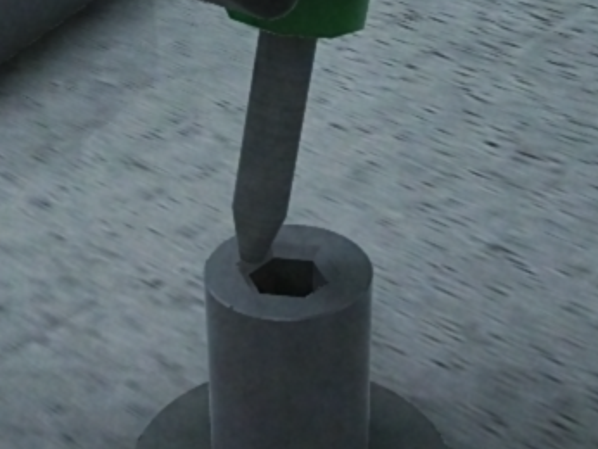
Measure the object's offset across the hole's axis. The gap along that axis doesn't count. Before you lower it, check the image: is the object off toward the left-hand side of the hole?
Yes
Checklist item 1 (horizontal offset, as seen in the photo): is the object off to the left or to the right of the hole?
Left
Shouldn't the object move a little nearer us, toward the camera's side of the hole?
No
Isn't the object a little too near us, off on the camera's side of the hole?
Yes
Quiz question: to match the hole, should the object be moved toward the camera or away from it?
Away from it
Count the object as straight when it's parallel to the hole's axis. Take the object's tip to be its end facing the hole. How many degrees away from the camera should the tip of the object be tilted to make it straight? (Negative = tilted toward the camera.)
9°
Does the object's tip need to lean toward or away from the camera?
It needs to lean away from the camera.
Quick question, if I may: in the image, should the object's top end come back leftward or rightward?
It should come back 10° leftward.
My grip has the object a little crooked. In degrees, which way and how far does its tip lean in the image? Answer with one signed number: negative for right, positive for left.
10°
